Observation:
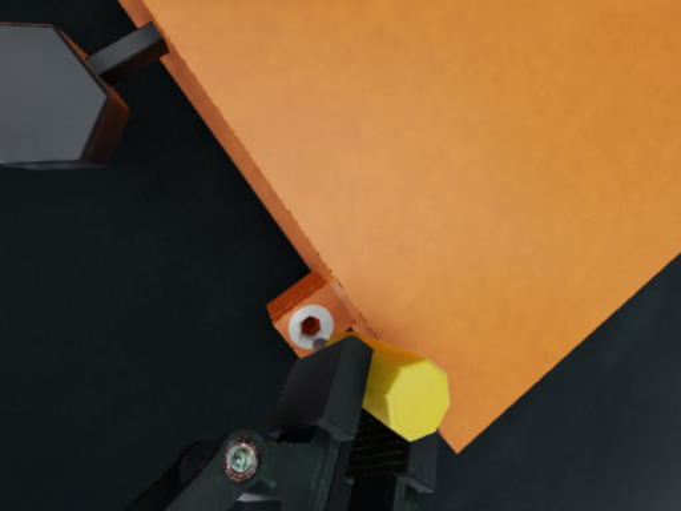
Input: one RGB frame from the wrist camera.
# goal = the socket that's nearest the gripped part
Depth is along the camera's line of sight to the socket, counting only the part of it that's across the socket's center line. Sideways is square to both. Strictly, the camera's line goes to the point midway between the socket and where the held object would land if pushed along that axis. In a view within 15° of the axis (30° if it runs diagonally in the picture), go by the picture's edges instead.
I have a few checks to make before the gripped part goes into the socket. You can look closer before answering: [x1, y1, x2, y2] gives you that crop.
[230, 270, 370, 410]
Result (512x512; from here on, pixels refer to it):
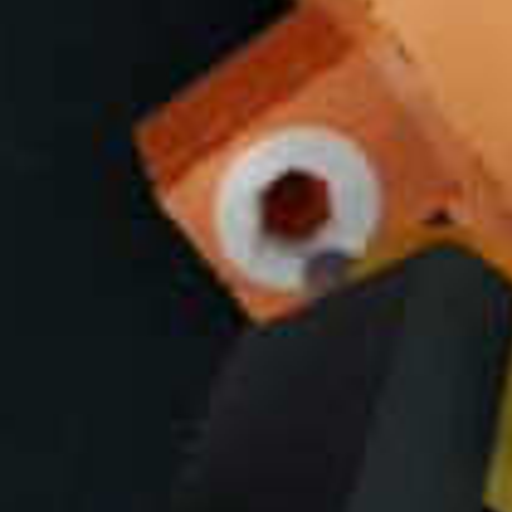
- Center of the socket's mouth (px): (297, 209)
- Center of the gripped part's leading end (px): (314, 267)
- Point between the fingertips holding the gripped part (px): (503, 408)
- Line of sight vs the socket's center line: 24°
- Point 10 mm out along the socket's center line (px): (323, 251)
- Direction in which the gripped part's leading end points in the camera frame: [-0.40, 0.04, 0.91]
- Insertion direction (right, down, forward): [-0.29, -0.15, 0.94]
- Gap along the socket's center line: 2.0 mm
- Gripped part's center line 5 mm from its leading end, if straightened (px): (327, 290)
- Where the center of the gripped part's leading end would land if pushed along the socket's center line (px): (309, 258)
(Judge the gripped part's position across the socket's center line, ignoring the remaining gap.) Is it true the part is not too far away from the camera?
No
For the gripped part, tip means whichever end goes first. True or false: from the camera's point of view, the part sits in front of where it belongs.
False
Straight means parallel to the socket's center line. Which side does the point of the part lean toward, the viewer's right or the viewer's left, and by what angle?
The viewer's left, 12°
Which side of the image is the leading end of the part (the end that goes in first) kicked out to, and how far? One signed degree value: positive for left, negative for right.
12°
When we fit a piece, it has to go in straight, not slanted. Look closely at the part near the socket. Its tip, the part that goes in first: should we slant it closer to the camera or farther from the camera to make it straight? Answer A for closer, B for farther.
A
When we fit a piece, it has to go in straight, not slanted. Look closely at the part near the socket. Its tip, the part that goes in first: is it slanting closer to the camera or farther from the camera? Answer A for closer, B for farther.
B
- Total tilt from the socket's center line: 13°
